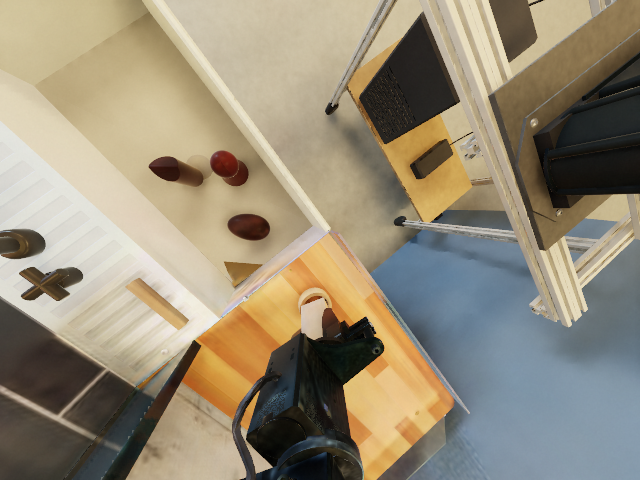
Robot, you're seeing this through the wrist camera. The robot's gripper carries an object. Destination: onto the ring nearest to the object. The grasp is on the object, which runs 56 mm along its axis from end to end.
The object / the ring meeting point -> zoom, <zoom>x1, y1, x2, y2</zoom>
<zoom>260, 270, 360, 370</zoom>
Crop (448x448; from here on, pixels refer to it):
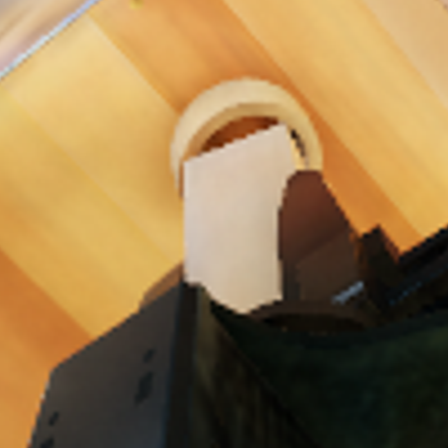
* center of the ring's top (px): [251, 170]
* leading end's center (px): [254, 185]
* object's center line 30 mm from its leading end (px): [266, 270]
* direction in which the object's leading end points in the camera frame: [-0.11, -0.29, 0.95]
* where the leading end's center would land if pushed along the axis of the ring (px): [248, 171]
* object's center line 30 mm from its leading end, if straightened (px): [281, 255]

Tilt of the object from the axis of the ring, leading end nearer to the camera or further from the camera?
nearer

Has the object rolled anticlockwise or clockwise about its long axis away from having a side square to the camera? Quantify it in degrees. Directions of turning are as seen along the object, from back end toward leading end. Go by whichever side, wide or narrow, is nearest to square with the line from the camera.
anticlockwise, 14°

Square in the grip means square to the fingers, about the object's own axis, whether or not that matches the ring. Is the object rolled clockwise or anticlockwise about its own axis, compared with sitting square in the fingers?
clockwise

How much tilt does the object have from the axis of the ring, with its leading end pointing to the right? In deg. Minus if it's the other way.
8

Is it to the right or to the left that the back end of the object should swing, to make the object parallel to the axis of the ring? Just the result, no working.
right

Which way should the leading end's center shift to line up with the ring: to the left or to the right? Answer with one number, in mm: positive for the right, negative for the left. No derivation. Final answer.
1
